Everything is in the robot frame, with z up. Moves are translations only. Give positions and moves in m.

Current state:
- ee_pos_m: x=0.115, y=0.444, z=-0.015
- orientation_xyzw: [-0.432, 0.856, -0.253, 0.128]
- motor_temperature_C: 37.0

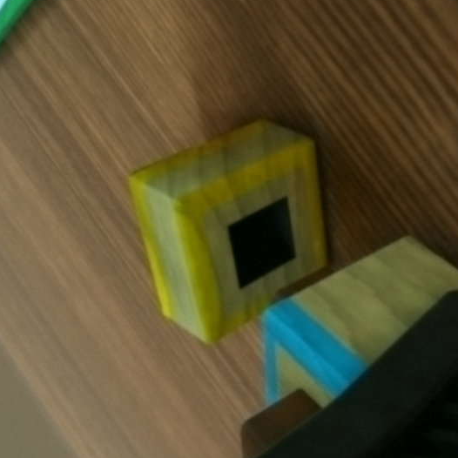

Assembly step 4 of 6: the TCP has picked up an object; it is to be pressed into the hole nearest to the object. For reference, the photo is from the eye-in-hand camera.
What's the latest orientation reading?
[-0.432, 0.856, -0.253, 0.128]
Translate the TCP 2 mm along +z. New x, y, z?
x=0.115, y=0.444, z=-0.013
